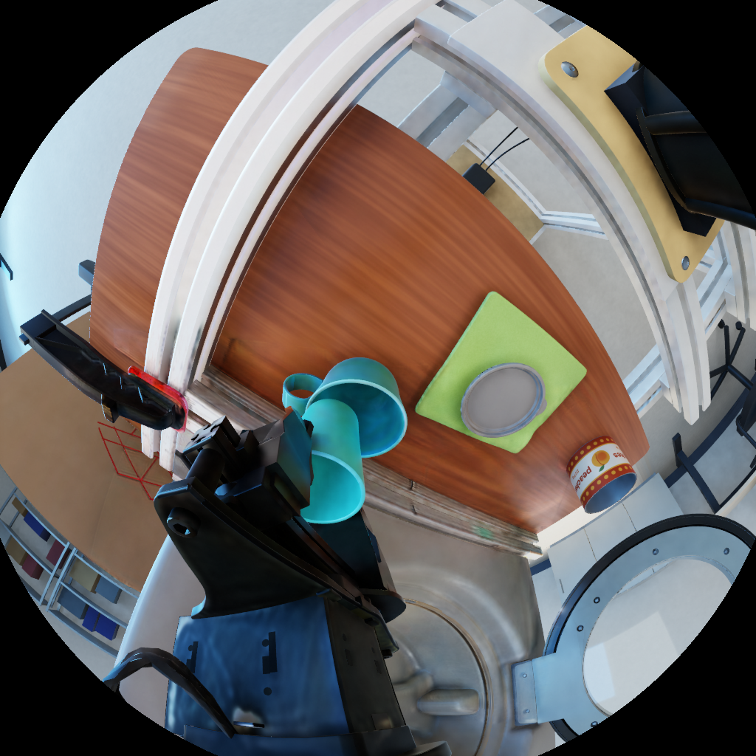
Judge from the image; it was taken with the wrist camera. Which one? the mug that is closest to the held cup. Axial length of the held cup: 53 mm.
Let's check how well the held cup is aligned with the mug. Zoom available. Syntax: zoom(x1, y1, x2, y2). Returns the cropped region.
zoom(210, 330, 470, 590)
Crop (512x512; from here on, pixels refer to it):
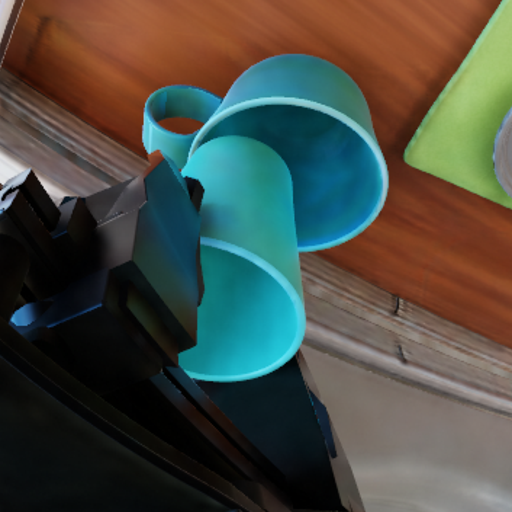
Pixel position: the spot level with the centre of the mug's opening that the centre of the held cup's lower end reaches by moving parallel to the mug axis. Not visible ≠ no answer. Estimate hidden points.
[241, 172]
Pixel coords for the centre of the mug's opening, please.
[286, 185]
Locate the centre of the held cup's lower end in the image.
[238, 182]
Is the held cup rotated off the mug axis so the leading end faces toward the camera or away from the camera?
away
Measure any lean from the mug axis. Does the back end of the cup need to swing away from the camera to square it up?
Yes
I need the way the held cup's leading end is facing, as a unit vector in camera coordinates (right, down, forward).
[0.01, -0.38, 0.92]
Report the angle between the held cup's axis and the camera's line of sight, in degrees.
33 degrees
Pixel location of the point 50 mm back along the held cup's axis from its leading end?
[204, 308]
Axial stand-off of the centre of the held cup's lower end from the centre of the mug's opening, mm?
4.1 mm
